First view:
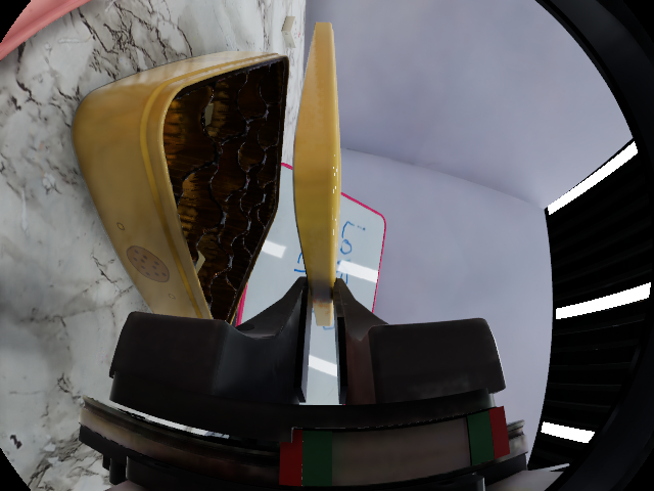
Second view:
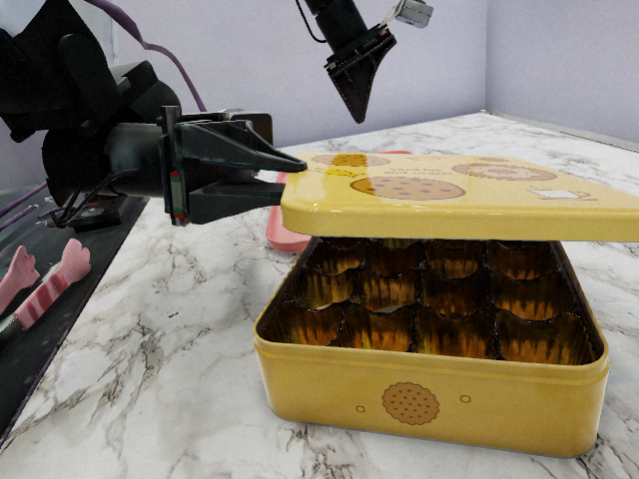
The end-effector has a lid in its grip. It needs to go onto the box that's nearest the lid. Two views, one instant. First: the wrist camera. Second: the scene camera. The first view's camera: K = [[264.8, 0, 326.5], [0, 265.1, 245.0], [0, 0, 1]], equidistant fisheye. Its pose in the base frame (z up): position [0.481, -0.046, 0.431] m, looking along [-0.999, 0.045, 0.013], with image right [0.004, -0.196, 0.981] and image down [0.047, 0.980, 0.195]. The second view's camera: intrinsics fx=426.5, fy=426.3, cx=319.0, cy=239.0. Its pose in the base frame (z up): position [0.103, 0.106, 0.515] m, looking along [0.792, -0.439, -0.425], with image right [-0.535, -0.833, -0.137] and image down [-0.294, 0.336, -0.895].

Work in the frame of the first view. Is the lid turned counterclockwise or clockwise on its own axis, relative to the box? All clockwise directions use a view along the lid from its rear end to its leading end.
Counterclockwise
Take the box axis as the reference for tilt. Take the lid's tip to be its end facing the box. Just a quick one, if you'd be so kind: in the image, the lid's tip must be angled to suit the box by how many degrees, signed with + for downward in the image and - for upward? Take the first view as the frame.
-11°
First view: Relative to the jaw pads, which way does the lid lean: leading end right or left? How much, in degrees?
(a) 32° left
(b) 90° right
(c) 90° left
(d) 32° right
c
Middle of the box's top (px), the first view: (251, 184)
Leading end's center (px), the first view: (314, 175)
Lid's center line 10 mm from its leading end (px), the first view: (328, 175)
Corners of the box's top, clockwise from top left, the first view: (153, 94), (291, 53), (278, 209), (223, 347)
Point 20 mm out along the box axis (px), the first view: (276, 188)
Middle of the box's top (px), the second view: (419, 264)
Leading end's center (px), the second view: (432, 193)
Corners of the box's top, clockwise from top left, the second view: (325, 213), (546, 209), (623, 373), (240, 342)
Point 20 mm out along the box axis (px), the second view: (418, 237)
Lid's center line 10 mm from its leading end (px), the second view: (434, 178)
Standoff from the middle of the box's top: 45.8 mm
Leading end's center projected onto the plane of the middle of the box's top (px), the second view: (434, 255)
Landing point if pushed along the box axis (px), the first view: (255, 165)
